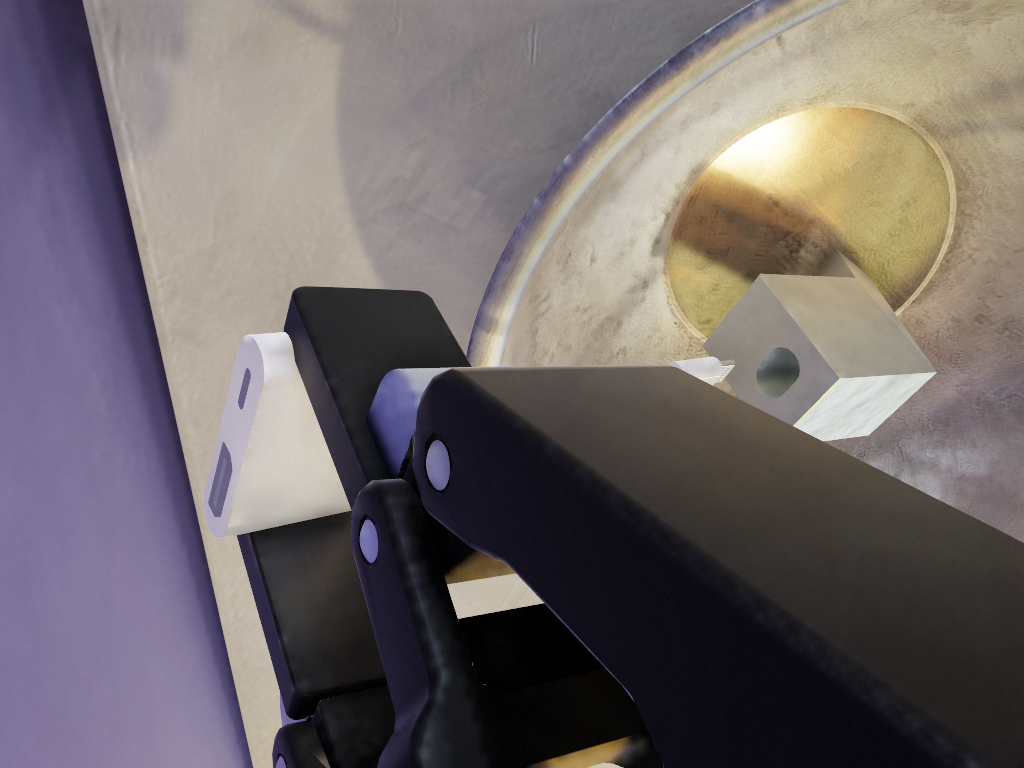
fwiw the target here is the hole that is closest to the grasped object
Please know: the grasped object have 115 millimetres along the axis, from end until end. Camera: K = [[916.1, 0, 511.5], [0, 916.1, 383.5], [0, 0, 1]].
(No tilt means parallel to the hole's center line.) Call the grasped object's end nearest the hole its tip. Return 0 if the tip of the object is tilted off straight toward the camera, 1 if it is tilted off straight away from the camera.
1

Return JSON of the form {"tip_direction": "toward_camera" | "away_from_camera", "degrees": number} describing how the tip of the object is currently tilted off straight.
{"tip_direction": "away_from_camera", "degrees": 3}

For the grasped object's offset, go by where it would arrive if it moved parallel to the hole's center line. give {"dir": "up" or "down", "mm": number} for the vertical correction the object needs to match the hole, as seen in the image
{"dir": "down", "mm": 1}

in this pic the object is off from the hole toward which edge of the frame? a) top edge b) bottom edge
a

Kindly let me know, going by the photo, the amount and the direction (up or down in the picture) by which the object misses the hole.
Up, 1 mm

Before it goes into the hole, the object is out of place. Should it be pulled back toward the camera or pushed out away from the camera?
Pushed out

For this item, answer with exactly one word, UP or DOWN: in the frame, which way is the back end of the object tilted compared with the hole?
DOWN
